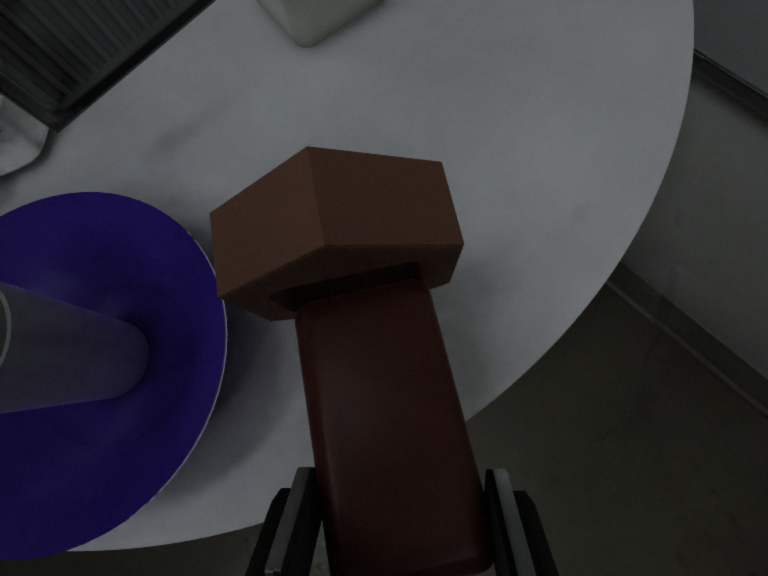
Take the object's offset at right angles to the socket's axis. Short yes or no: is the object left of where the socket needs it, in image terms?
No

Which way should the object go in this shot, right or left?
It should go left.

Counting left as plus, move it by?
4.1 mm

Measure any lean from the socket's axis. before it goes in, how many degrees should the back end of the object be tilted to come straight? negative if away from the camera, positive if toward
-3°

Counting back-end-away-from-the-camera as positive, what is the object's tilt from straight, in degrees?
-3 degrees

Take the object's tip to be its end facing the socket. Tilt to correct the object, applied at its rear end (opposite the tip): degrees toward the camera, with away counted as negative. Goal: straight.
-3°

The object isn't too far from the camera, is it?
Yes, it is.

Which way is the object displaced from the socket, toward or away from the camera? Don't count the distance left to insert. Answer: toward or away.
away

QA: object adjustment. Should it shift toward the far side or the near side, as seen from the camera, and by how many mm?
Near side, 5.9 mm
